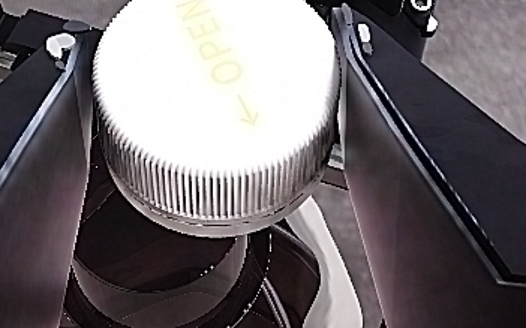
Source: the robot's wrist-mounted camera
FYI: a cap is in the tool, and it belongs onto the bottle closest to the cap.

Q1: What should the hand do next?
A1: Swing the cap's tail end 3° closer to the camera, pivoting on its lower end. Shift the cap 9.2 mm left and 5.7 mm closer to the camera. Then slide it straight on.

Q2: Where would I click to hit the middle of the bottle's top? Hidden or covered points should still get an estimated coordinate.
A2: [152, 196]

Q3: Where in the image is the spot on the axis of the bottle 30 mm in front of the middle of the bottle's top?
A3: [133, 71]

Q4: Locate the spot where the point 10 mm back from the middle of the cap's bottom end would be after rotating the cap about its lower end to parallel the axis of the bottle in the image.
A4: [217, 89]

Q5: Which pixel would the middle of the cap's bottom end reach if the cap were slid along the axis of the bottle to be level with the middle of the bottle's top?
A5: [218, 148]
